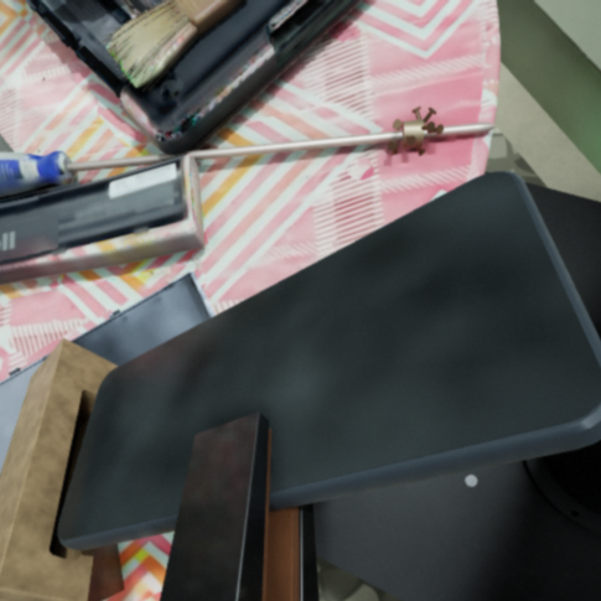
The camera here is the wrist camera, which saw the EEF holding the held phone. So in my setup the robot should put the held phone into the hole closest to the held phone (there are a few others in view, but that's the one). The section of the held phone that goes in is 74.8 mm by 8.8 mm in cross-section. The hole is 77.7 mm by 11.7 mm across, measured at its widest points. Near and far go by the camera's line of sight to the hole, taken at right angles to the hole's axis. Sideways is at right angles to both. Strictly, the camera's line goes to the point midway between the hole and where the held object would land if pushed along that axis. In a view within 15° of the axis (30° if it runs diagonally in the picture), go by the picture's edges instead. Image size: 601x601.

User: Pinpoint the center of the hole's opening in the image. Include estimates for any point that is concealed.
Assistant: [81, 464]
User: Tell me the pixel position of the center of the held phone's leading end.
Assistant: [87, 454]
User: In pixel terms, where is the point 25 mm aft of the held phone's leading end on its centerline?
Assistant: [129, 438]
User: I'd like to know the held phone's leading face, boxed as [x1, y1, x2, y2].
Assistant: [52, 381, 114, 543]
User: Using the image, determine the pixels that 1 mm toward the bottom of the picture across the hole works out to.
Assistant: 2.5
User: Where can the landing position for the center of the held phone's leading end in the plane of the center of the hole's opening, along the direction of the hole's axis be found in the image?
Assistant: [75, 465]
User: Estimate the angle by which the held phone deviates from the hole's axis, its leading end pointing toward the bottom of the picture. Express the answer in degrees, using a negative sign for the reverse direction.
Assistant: -13
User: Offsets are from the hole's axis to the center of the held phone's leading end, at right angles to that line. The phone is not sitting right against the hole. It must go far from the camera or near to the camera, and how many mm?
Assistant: Far from the camera, by 2 mm.
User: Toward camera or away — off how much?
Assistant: 2 mm toward the camera.
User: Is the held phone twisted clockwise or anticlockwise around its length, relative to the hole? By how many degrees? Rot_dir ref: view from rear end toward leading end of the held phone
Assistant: 0°
